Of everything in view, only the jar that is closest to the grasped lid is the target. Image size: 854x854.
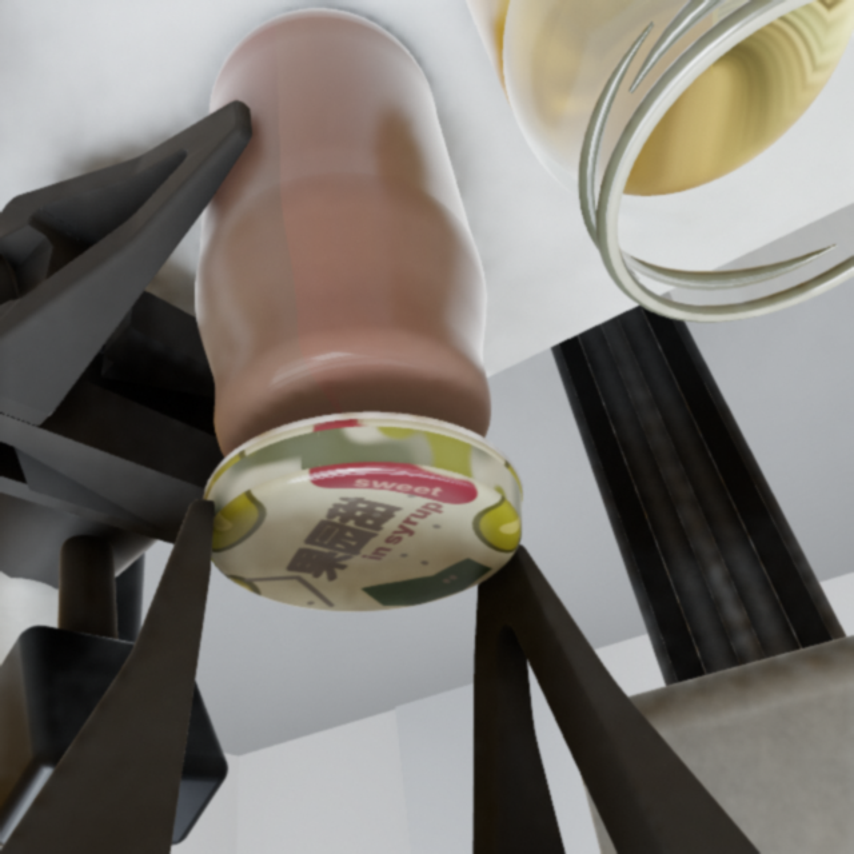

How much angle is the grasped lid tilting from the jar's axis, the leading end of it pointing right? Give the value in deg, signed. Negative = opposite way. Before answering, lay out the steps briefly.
Leading end at [366, 505]
10 mm back along its center line: [367, 553]
If it were straight, that would be at [371, 553]
The difference has a component of 3.8 px left
At about 5.59 px/mm, that's 3.8 / 5.59 = 0.7 mm
Its tail end leans asin(0.7 / 10) = 4° that way, so its leading end points right
Final answer: 4
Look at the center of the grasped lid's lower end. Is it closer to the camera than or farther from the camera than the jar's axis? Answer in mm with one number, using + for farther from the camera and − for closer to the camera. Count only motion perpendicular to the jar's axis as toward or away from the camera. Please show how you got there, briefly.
Leading end at [366, 505], jar at [358, 444]
Gap along the axis ≈ 10.3 mm
Pushed straight on, it lands at [361, 461]
Its miss has a component of 17.2 px farther from the camera
Scale that way ≈ 3.01 px/mm
Offset = 17.2 / 3.01 = 5.7 mm
Final answer: 5.7
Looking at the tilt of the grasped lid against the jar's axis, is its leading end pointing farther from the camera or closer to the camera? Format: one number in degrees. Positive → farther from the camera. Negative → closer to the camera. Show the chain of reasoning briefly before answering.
If it were straight, the grasped lid would be seen about 59° from end-on
It's seen about 59° from end-on
Its tail end leans 59 - 59 = 0°
Final answer: 0
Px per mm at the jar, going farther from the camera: 3.1
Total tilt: 4 degrees
